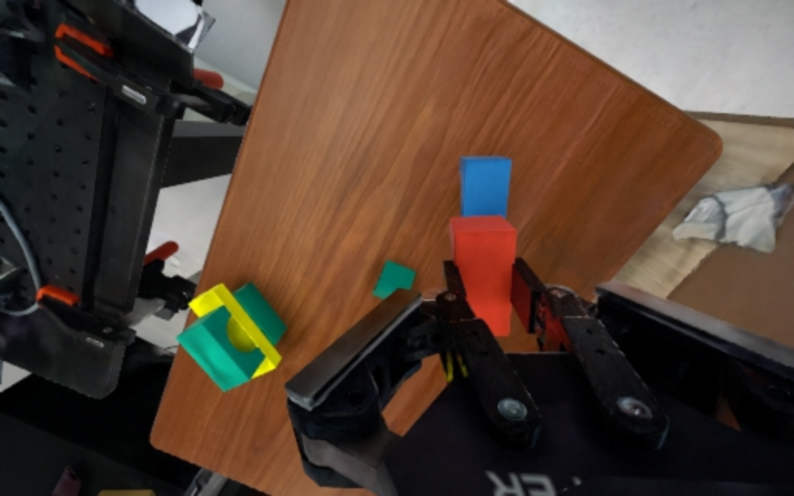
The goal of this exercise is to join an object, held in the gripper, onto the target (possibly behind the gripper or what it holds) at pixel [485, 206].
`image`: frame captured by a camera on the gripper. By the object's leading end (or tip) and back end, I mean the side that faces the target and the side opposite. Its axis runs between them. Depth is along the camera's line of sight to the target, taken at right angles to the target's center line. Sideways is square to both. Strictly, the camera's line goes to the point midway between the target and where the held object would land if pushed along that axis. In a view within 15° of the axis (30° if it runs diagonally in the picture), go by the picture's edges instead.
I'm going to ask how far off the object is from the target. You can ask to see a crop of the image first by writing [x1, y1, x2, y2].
[370, 130, 610, 370]
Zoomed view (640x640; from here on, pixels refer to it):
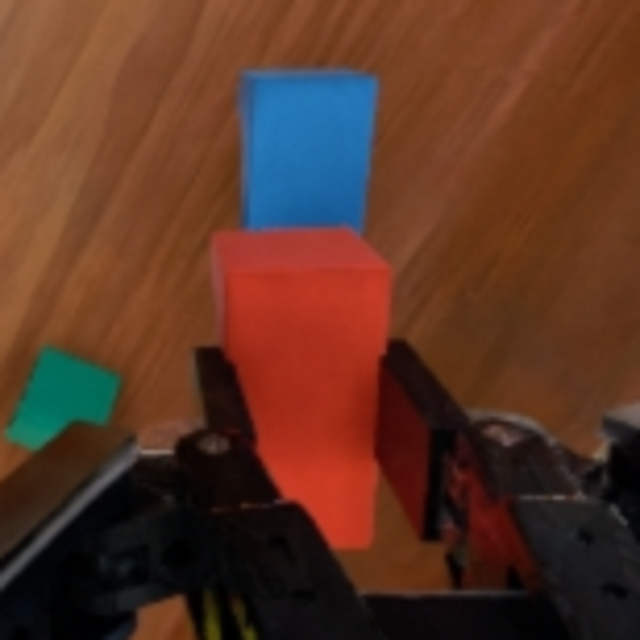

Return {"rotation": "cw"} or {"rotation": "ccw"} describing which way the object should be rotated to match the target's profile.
{"rotation": "cw"}

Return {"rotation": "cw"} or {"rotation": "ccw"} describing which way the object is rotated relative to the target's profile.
{"rotation": "ccw"}

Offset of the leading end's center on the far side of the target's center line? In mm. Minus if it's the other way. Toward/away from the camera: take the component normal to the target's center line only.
18.7

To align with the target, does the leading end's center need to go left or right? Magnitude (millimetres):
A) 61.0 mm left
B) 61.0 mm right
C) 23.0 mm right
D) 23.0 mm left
C

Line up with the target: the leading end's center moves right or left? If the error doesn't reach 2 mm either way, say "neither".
Right

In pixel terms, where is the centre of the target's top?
x=306, y=204

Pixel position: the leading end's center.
x=277, y=357

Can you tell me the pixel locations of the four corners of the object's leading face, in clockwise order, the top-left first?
x=210, y=230, x=352, y=224, x=338, y=473, x=210, y=475

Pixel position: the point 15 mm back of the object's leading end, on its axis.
x=289, y=387

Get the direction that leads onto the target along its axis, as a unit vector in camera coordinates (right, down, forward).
[0.08, -0.34, 0.94]

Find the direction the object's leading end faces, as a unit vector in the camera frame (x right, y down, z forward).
[0.06, -0.35, 0.93]

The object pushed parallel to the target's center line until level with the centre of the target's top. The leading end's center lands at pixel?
x=258, y=311
